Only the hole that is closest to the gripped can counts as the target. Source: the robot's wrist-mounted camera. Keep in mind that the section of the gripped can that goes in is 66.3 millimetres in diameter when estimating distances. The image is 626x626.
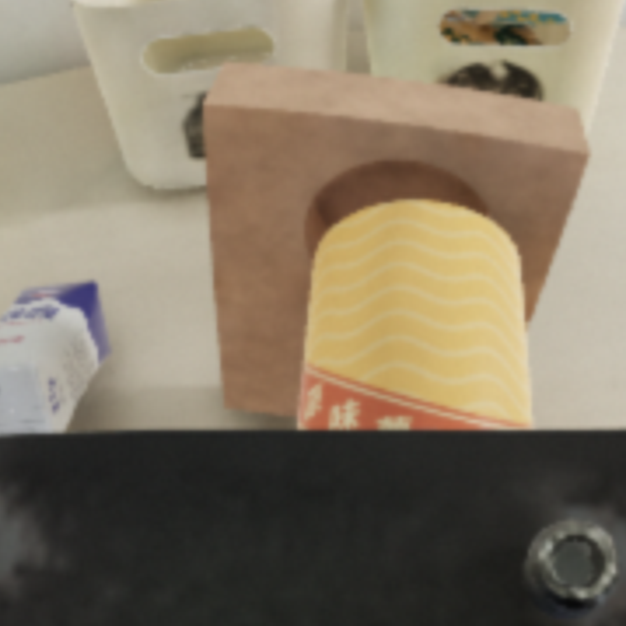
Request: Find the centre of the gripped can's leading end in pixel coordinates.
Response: (416, 271)
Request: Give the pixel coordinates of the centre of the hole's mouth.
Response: (398, 238)
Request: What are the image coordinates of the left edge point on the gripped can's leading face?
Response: (314, 268)
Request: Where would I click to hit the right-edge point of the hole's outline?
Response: (493, 245)
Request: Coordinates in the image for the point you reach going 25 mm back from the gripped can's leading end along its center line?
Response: (416, 335)
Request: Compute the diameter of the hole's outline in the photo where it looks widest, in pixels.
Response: 191
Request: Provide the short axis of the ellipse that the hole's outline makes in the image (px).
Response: 145
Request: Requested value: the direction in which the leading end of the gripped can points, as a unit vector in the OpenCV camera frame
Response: [0.04, -0.89, 0.46]
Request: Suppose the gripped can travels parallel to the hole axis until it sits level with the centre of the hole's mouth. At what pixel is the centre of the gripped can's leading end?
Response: (418, 224)
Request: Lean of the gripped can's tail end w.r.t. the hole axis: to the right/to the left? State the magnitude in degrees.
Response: 2 deg right
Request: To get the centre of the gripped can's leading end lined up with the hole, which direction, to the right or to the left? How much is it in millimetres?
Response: 7 mm left
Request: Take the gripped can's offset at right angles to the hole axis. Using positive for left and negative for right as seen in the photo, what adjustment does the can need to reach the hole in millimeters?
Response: +7 mm
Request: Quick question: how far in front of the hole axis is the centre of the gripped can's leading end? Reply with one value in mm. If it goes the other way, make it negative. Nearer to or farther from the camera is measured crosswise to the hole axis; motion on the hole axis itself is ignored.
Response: 7
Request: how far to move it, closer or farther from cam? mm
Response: farther, 7 mm
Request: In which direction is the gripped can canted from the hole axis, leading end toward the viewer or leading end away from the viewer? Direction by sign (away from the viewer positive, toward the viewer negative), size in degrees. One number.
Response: -9
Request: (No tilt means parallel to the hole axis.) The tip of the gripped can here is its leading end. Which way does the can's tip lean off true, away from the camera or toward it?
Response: Toward
